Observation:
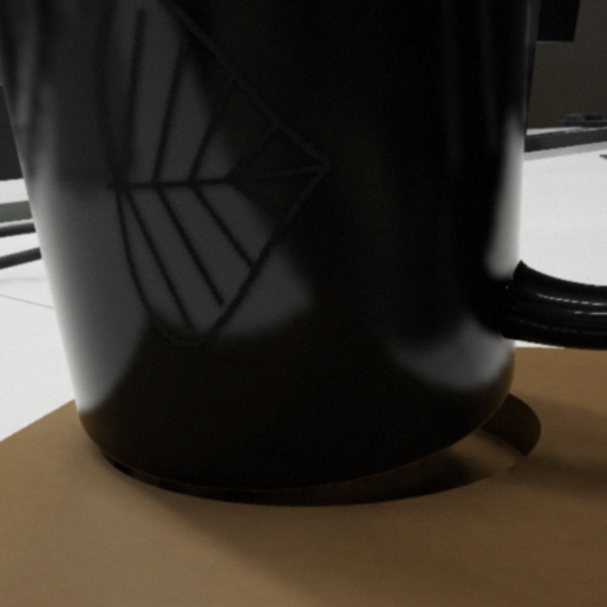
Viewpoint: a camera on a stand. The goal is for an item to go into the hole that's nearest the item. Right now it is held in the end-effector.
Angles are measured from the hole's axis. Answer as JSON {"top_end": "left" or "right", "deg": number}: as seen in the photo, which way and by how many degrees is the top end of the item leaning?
{"top_end": "left", "deg": 3}
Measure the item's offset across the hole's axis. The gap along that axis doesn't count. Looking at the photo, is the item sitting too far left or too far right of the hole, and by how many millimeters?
Too far left, 4.1 mm
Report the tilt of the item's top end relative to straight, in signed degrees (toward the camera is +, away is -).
+10°
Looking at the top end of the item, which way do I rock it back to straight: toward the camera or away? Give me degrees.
Away from the camera, 10°
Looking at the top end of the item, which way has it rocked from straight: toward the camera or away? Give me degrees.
Toward the camera, 10°
